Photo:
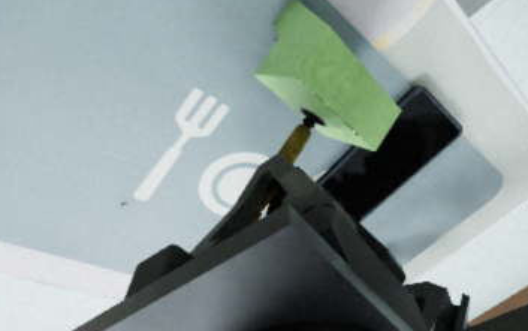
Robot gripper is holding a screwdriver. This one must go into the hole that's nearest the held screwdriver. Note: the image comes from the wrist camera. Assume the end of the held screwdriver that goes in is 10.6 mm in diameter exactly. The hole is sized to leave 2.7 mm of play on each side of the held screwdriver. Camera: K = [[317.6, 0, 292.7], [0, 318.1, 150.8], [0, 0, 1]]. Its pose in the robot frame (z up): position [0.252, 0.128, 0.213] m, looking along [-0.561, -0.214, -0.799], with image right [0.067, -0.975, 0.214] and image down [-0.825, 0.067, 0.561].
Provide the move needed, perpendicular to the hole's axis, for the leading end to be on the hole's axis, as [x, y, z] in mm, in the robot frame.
[5.5, 1.1, 6.9]
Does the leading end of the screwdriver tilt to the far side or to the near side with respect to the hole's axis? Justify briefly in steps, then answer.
If it were straight, the screwdriver would be seen about 78° from end-on
It's seen about 57° from end-on
Its tail end leans 78 - 57 = 21° to the near side, so its leading end points to the far side
Final answer: far side
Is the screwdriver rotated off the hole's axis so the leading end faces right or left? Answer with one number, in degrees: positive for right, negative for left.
-1
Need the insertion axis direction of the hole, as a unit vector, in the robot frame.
[0.66, -0.61, -0.43]
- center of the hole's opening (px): (312, 117)
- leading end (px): (309, 121)
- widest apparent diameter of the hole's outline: 28 px
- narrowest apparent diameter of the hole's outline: 6 px
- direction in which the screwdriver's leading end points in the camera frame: [0.49, -0.75, 0.45]
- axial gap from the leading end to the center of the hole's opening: 1.2 mm
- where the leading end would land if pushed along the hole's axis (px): (310, 119)
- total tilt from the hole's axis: 21°
